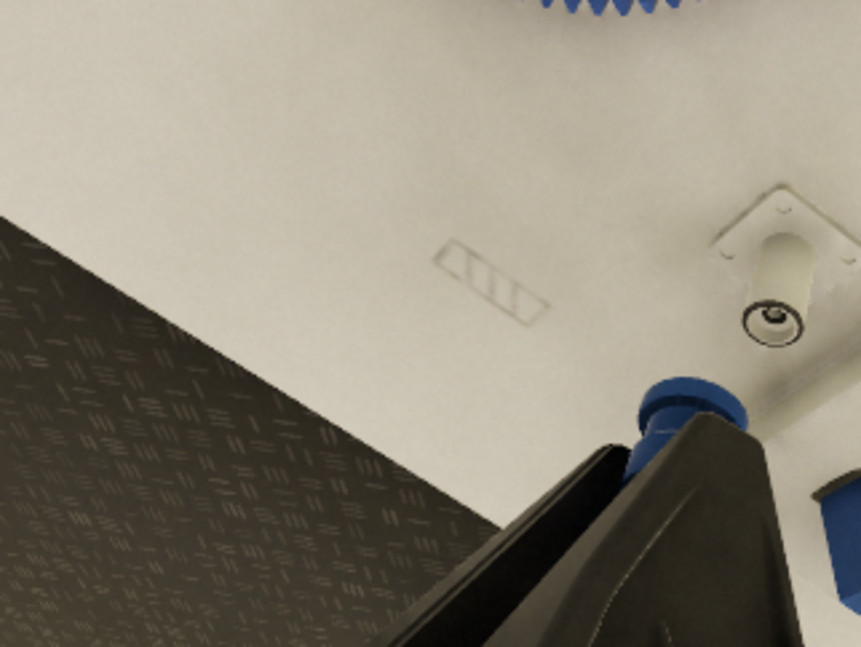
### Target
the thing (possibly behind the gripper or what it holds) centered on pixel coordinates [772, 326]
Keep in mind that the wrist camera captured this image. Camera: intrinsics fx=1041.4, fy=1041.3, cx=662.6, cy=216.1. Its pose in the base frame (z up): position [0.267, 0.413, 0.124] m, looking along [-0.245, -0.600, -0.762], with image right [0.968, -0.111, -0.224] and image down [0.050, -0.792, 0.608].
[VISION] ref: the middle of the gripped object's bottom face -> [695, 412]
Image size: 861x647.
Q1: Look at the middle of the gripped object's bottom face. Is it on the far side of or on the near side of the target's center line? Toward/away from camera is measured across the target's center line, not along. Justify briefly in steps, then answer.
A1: Leading end at [695, 412], target at [772, 326]
Gap along the axis ≈ 9.5 mm
Pushed straight on, it lands at [708, 362]
Its miss has a component of 50.3 px to the far side
Scale that way ≈ 5.09 px/mm
Offset = 50.3 / 5.09 = 9.9 mm
So: far side

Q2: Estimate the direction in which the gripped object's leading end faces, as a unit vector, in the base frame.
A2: [-0.01, 0.00, -1.00]

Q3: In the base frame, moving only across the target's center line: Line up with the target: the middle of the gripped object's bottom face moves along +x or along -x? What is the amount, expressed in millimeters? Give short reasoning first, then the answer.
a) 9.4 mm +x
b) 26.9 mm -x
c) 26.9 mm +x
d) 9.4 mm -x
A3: Move right ≈ 7.3 mm, along [0.97, -0.23, 0.00]
Move to the far side ≈ -9.9 mm, along [-0.23, -0.97, 0.00]
x: 7.3 × 0.97 + -9.9 × -0.23 = 9.4 mm
So: a

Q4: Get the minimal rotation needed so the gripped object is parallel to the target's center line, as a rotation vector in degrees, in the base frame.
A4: [0, -1, 0]

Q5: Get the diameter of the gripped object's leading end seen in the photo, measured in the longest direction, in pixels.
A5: 109 px

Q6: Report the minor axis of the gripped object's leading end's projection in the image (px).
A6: 71 px

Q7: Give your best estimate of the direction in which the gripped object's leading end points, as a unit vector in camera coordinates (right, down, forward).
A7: [0.22, -0.61, 0.76]
